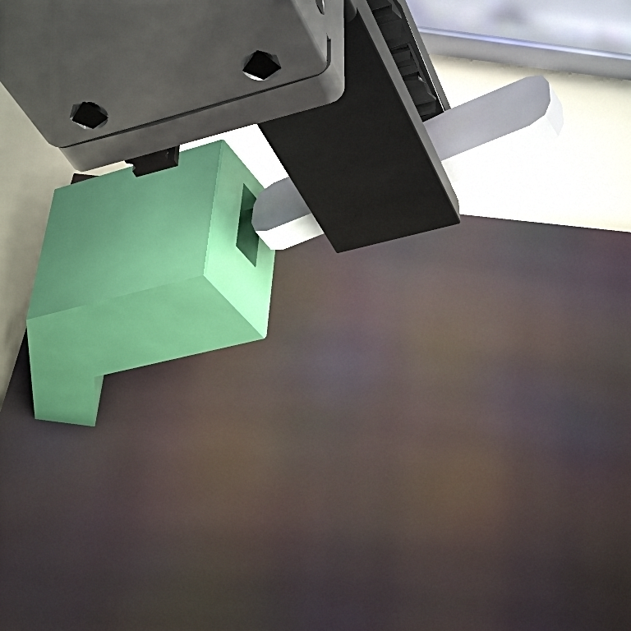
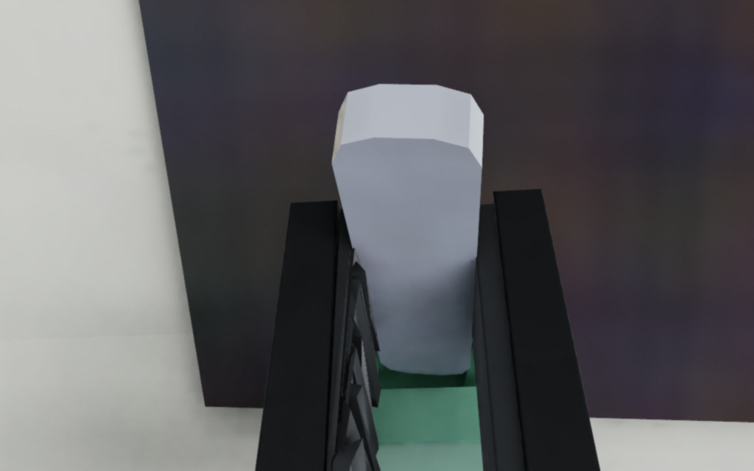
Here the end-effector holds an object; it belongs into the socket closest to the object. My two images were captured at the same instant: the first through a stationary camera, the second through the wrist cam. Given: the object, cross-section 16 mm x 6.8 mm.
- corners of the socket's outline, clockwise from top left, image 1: (243, 182), (262, 205), (255, 267), (235, 245)
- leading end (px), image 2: (427, 356)
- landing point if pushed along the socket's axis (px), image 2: (426, 362)
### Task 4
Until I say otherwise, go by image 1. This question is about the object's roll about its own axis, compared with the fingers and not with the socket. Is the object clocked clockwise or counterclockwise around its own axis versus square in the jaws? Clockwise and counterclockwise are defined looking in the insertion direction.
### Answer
clockwise
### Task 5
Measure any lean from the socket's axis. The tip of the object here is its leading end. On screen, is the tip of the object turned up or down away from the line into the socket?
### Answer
down
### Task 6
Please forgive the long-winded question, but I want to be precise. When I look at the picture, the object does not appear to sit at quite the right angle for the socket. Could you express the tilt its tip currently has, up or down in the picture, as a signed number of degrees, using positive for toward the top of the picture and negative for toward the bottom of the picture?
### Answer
-6°
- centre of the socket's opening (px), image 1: (249, 225)
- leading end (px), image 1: (260, 222)
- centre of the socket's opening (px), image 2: (427, 364)
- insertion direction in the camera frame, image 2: [0.00, 0.54, 0.84]
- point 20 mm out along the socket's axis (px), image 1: (325, 204)
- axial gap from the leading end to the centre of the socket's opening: 2.7 mm
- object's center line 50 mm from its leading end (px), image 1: (450, 145)
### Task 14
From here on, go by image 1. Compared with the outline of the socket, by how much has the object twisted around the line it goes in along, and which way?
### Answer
Clockwise, 7°.
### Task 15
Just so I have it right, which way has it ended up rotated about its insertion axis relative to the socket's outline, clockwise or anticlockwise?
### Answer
Clockwise
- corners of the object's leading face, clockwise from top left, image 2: (393, 337), (463, 341), (462, 376), (390, 372)
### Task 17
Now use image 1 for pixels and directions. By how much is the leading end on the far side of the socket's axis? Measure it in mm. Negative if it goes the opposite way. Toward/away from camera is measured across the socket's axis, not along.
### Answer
0.4
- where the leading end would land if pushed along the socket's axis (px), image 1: (250, 225)
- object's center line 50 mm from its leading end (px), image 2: (415, 227)
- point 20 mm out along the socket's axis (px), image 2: (433, 316)
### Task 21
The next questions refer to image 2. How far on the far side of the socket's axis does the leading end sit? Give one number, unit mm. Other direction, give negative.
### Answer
0.4
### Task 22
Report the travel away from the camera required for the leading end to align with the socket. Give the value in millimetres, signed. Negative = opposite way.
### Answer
-0.4
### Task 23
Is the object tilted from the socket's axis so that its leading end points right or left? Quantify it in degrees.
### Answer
right, 4 deg
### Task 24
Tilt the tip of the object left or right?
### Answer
Left
